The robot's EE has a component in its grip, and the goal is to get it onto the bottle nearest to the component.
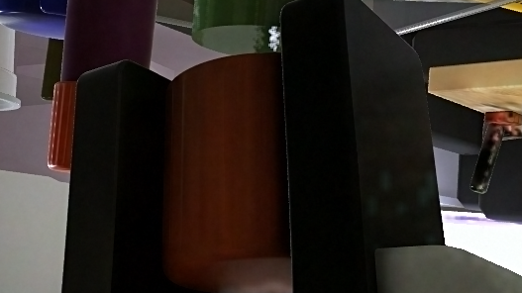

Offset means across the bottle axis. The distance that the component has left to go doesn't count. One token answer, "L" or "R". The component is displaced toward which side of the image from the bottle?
L

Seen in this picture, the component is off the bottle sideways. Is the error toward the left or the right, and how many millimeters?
Toward the left, 0.6 mm

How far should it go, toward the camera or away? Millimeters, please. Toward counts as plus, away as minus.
-1.5 mm

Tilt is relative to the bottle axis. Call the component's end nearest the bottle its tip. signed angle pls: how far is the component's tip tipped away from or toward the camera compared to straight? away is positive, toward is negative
+15°

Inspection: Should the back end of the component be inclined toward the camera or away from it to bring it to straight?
The back end should be inclined 15° away from the camera.

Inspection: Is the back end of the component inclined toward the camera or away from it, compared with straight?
The back end is inclined 15° toward the camera.

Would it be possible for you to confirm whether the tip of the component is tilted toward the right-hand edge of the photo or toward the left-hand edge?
It is tilted toward the left-hand edge.
